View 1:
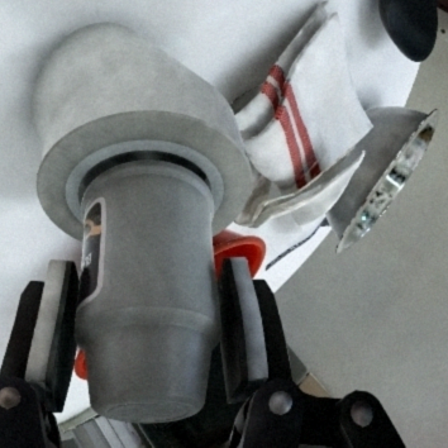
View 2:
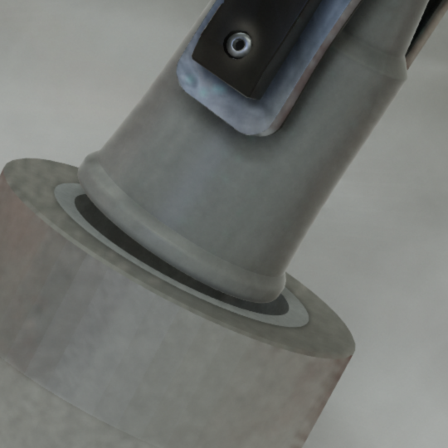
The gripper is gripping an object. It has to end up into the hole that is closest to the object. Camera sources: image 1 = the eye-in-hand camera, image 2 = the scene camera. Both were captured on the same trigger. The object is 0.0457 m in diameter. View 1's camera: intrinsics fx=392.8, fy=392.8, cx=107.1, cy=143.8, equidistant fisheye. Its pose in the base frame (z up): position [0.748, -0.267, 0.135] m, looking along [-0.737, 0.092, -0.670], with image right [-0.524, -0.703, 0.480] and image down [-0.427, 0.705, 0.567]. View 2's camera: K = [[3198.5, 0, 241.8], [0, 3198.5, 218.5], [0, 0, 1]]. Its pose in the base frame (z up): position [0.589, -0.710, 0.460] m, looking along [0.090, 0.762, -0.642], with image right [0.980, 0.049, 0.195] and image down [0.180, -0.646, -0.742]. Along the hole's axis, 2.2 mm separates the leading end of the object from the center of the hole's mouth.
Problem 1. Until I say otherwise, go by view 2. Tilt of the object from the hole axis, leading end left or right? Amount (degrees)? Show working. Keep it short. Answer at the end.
Leading end at x=174, y=237
20 mm back along its center line: x=232, y=151
If it were straight, that would be at x=223, y=145
The difference has a component of 10.5 px right
At about 5.28 px/mm, that's 10.5 / 5.28 = 2.0 mm
Its back end leans asin(2.0 / 20) = 6° that way, so its leading end points left
Answer: 6° left
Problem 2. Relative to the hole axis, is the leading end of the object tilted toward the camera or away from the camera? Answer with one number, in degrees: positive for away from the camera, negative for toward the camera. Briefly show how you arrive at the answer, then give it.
If it were straight, the object would be seen about 78° from end-on
It's seen about 76° from end-on
Its back end leans 78 - 76 = 2° toward the camera, so its leading end points away from the camera
Answer: 2
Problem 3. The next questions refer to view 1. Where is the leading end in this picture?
x=147, y=208
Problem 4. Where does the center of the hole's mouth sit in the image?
x=144, y=198
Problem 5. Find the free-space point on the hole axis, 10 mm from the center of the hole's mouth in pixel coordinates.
x=145, y=221
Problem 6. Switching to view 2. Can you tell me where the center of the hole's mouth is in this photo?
x=182, y=254
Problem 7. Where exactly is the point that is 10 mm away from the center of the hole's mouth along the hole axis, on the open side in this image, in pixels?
x=206, y=208
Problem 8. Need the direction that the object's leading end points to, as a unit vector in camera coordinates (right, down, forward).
[-0.55, 0.81, 0.22]
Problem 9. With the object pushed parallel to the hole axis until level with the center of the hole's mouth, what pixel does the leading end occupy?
x=169, y=247
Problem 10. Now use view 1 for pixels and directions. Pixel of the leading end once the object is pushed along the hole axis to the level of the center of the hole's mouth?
x=147, y=203
